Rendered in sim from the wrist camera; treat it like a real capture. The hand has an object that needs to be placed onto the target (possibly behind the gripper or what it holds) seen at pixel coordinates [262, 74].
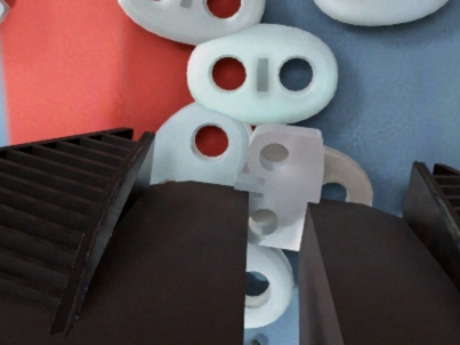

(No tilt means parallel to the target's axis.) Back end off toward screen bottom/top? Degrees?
Toward screen bottom, 15°

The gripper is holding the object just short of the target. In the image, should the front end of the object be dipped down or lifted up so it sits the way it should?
down

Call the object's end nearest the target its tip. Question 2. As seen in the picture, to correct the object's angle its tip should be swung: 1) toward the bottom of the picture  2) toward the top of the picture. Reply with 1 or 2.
1

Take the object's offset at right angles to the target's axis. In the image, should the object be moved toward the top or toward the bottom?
Top

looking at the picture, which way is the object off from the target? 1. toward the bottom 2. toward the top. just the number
1

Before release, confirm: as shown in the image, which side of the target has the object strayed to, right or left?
Right
